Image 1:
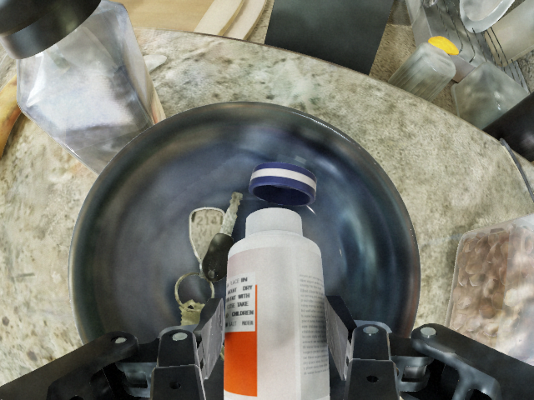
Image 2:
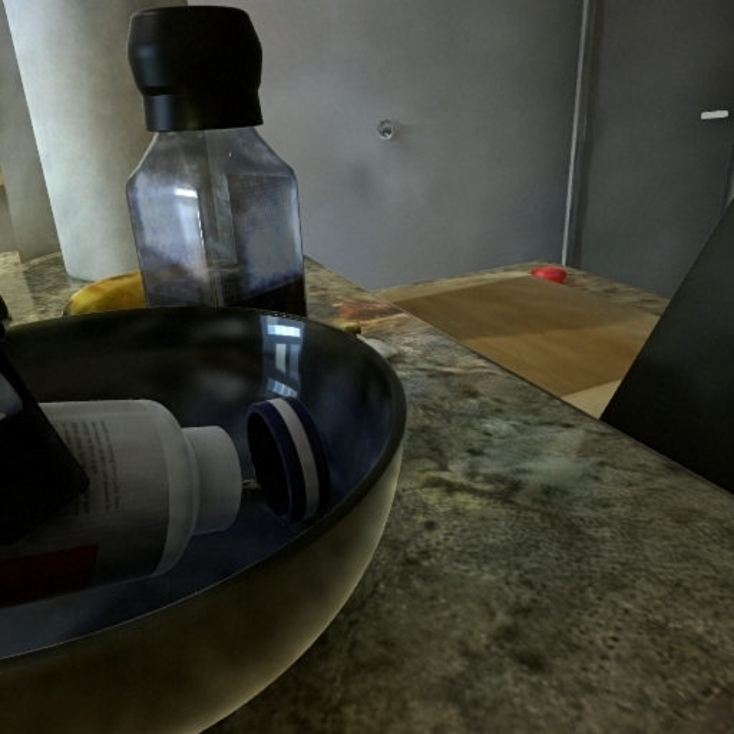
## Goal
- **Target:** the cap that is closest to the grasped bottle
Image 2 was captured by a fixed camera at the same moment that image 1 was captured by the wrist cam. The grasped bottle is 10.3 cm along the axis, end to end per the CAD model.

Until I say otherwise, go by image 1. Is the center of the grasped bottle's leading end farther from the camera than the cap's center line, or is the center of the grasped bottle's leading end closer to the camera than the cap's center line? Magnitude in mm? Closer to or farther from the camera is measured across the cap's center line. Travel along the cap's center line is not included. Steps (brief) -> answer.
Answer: Image 1: leading end at (273, 221), cap at (281, 196)
Image 2: leading end at (216, 477), cap at (267, 465)
Let g be the gap along the axis, d the offset away from image 1's camera, and s the offset to the right in image 1
s ≈ -1.8 mm
In image 1 it looks 15.1 mm out along the axis: 0.95 g + 0.3 d = 15.1
In image 2 it looks -1.0 mm across the axis (down is positive): 0.89 d + 0.45 s = -1.0
Solving: g = 16.0 mm, d = -0.2 mm
Answer: 0.2 mm closer

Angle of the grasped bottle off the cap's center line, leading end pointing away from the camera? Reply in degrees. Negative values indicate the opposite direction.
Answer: 16

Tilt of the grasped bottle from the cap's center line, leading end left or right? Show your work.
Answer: Leading end at (273, 221)
50 mm back along its center line: (275, 309)
If it were straight, that would be at (258, 308)
The difference has a component of 16.7 px right
At about 1.91 px/mm, that's 16.7 / 1.91 = 8.7 mm
Its rear end leans asin(8.7 / 50) = 10° that way, so its leading end points left
Answer: Left
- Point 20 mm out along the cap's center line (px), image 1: (275, 229)
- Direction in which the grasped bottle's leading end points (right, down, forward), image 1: [-0.01, -0.85, 0.53]
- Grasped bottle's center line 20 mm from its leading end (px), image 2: (152, 485)
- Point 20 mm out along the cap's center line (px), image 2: (205, 484)
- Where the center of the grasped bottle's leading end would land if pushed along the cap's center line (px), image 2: (265, 462)
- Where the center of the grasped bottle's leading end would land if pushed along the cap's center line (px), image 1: (278, 195)
